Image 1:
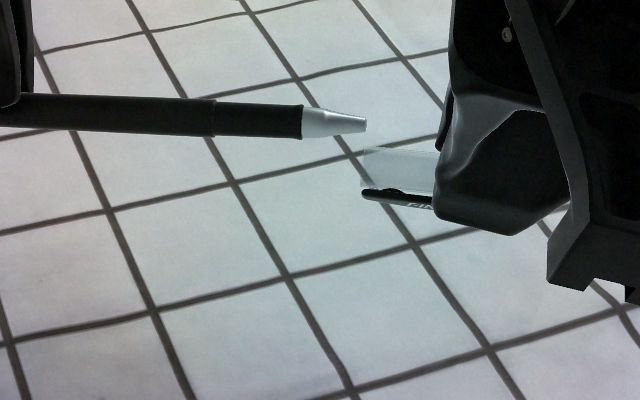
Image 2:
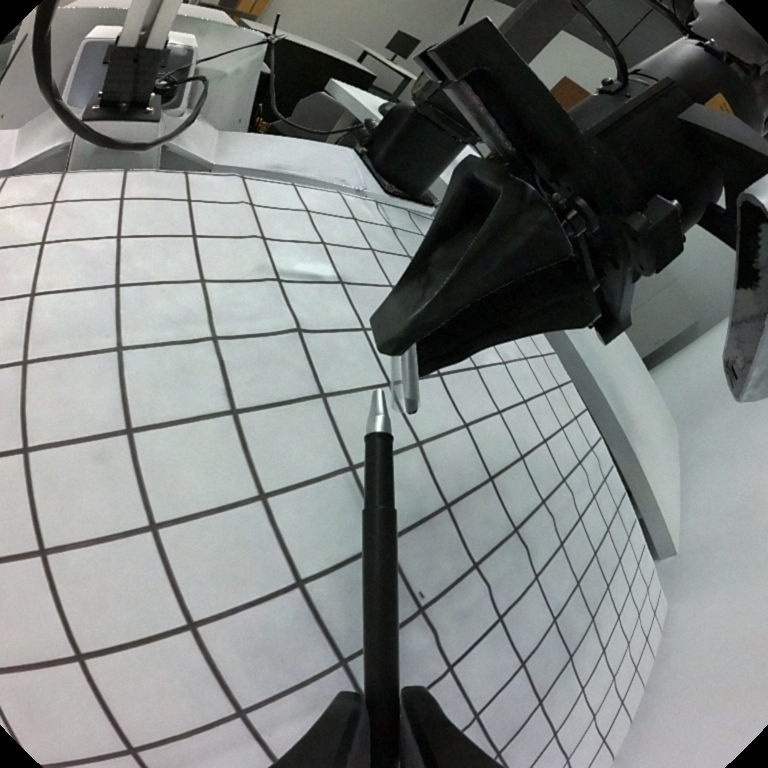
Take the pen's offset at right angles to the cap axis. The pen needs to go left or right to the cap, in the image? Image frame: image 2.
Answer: Right
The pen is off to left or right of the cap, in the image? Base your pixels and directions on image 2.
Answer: Left
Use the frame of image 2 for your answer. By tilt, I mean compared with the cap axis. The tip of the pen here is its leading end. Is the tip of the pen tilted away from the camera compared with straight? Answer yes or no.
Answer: no
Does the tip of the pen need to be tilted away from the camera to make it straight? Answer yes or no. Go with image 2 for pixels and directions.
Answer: yes
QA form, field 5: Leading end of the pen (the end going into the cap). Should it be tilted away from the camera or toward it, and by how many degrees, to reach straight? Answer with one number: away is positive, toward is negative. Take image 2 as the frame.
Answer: 3°
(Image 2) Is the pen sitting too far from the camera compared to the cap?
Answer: No
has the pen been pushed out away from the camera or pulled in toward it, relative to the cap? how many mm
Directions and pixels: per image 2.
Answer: pulled in toward the camera, 10 mm
